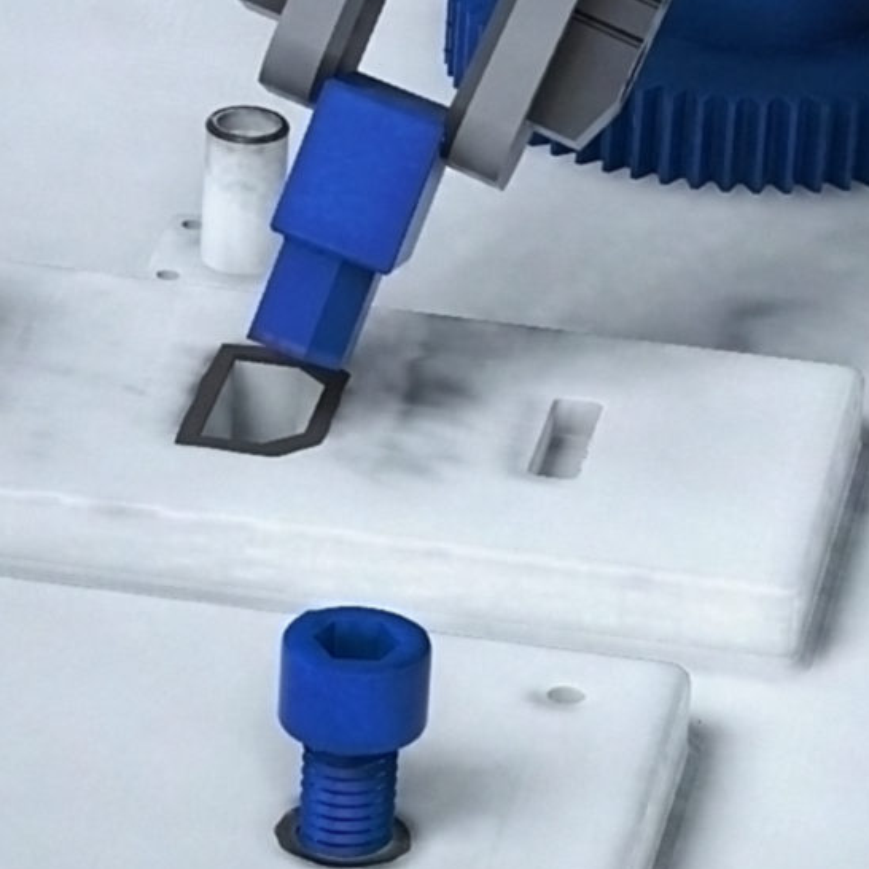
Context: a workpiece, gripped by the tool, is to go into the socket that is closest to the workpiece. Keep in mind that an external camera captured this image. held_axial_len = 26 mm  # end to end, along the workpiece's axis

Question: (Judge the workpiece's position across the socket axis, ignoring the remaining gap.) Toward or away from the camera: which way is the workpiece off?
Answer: Toward the camera

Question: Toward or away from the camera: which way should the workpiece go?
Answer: Away from the camera

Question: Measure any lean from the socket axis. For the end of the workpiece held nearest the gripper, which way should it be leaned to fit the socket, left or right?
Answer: left

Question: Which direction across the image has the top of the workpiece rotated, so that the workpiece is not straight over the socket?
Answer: Right

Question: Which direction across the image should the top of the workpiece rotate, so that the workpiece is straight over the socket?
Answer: Left

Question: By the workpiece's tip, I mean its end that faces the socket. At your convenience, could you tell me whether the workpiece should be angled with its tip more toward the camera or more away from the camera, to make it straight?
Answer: Away

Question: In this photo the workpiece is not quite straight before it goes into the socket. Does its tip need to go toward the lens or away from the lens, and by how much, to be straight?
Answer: Away from the lens, 19.1°

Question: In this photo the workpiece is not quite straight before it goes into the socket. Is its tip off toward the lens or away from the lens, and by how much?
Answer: Toward the lens, 19.1°

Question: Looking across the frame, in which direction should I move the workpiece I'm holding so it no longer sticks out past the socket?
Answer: To the left.

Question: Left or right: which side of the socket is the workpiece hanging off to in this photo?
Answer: right

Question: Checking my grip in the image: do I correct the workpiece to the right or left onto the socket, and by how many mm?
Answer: Left, 3.0 mm
